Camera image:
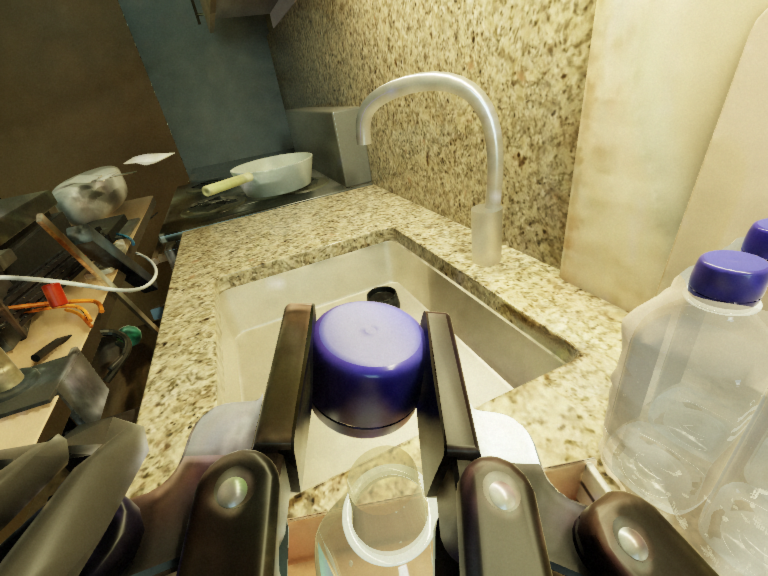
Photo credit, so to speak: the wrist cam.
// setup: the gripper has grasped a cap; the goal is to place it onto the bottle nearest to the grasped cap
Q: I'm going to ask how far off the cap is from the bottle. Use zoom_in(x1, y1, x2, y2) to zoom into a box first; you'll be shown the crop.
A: zoom_in(220, 250, 520, 550)
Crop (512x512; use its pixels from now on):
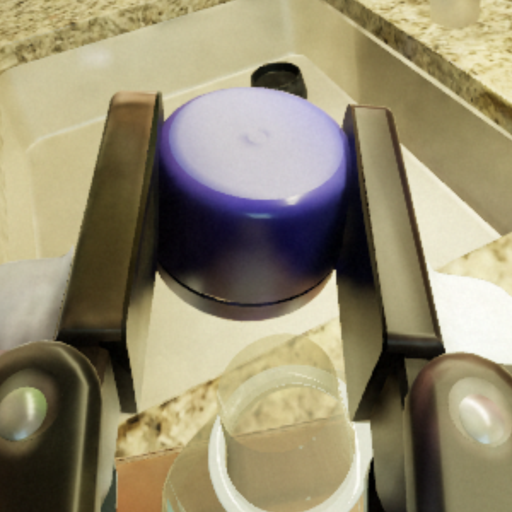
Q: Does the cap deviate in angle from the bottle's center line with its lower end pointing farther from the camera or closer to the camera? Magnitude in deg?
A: 5 degrees farther
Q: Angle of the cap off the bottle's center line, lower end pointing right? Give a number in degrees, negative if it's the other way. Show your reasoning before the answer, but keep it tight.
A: Lower end at [244, 243]
20 mm back along its center line: [256, 146]
If it were straight, that would be at [221, 143]
The difference has a component of 32.6 px right
At about 7.02 px/mm, that's 32.6 / 7.02 = 4.6 mm
Its top leans asin(4.6 / 20) = 13° that way, so its lower end points left
Answer: -13
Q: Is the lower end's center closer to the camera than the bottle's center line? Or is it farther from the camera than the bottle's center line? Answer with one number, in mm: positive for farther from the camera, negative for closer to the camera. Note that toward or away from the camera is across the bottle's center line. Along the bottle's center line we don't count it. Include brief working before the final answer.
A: Lower end at [244, 243], bottle at [276, 387]
Gap along the axis ≈ 36.2 mm
Pushed straight on, it lands at [276, 379]
Its miss has a component of 7.5 px farther from the camera
Scale that way ≈ 4.97 px/mm
Offset = 7.5 / 4.97 = 1.5 mm
Answer: 1.5
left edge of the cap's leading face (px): [150, 253]
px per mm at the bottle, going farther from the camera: 5.0
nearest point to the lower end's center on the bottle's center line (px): [244, 250]
